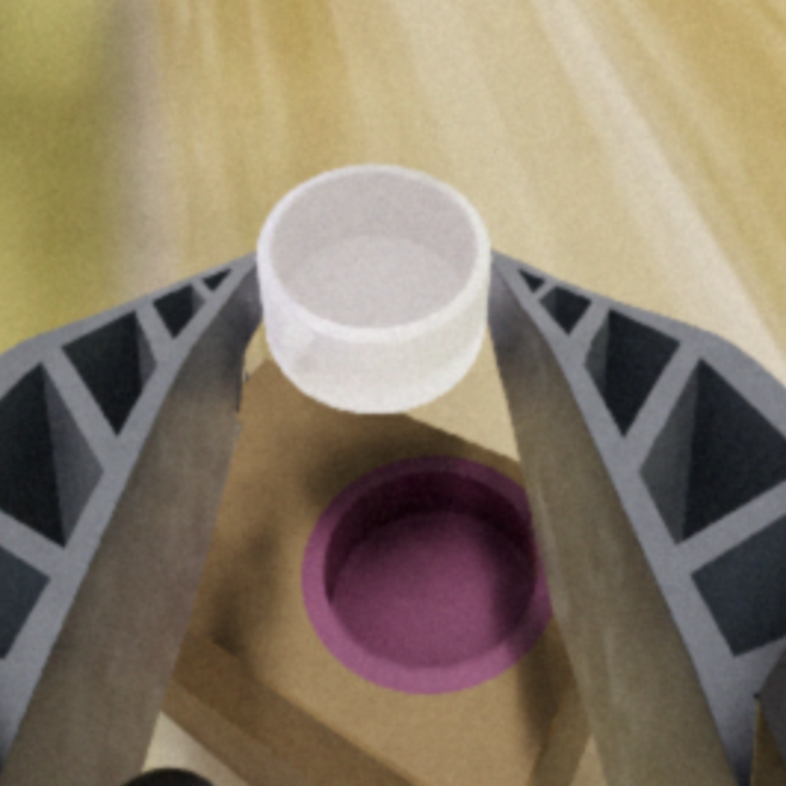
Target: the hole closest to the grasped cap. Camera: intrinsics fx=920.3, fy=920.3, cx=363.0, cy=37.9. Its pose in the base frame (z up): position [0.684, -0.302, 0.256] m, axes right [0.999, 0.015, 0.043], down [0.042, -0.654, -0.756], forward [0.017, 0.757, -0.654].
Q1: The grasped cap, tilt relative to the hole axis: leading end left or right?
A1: left
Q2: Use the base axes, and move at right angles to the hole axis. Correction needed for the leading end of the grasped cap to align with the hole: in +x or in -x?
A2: +x
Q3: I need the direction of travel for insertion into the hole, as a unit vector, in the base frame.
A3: [0.17, -0.31, -0.94]
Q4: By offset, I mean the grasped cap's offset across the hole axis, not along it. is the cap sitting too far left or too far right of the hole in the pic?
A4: too far left
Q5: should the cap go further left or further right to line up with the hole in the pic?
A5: further right
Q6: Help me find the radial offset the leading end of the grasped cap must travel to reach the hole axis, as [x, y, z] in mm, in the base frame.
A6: [2.8, -3.3, 1.6]
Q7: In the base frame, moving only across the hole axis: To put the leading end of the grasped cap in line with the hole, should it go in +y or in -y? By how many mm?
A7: -y, 3.3 mm
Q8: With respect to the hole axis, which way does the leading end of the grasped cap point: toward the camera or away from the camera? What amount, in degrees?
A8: away, 13°
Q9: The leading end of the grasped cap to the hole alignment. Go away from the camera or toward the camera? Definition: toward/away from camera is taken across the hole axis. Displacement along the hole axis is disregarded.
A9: toward
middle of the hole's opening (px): (429, 559)
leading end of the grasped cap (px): (375, 318)
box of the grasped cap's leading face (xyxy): [266, 237, 484, 417]
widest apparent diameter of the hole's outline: 215 px
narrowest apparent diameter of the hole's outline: 195 px
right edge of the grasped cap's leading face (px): (482, 308)
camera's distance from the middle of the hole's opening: 14.7 cm
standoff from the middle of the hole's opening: 39.2 mm
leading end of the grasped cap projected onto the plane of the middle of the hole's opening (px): (407, 538)
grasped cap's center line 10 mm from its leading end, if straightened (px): (365, 253)
